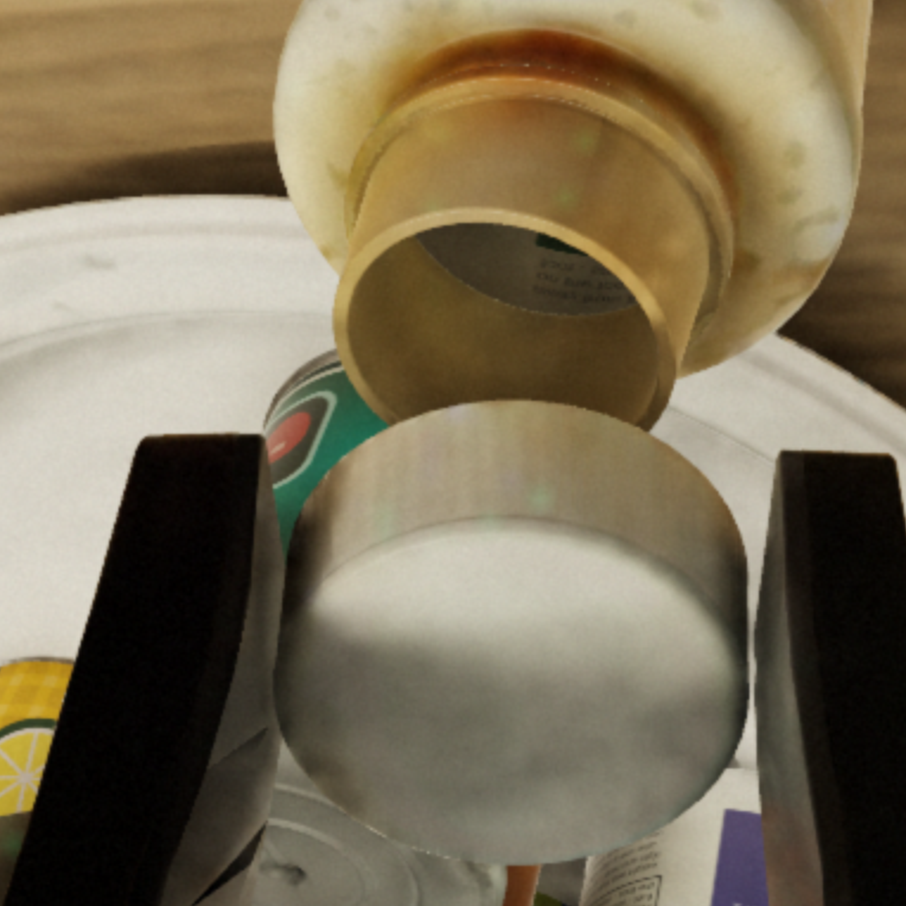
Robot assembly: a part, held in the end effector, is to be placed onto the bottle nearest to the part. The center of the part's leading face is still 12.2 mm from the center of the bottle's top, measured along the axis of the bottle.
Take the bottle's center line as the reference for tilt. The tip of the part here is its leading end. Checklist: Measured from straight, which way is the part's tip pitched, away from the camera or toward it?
The tip is pitched 8° away from the camera.
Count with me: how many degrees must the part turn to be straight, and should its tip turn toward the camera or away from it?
8 degrees, toward the camera.
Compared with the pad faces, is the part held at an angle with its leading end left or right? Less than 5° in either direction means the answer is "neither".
neither
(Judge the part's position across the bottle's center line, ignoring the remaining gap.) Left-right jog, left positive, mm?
4.9 mm
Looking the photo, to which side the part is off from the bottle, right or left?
Right
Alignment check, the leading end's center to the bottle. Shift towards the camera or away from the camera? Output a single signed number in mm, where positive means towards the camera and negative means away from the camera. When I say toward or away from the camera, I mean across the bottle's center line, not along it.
6.5
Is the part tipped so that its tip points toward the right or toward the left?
Its tip points toward the left.
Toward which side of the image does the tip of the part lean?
Left
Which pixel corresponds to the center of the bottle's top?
(501, 351)
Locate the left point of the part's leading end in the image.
(290, 534)
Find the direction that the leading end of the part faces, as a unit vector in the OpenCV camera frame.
[0.00, -0.54, 0.84]
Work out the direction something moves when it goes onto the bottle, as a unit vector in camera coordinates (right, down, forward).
[0.17, -0.62, 0.77]
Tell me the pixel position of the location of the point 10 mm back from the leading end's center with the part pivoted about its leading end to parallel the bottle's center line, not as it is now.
(483, 705)
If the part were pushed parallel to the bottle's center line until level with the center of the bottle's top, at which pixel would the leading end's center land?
(553, 442)
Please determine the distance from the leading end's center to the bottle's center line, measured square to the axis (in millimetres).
8.1 mm
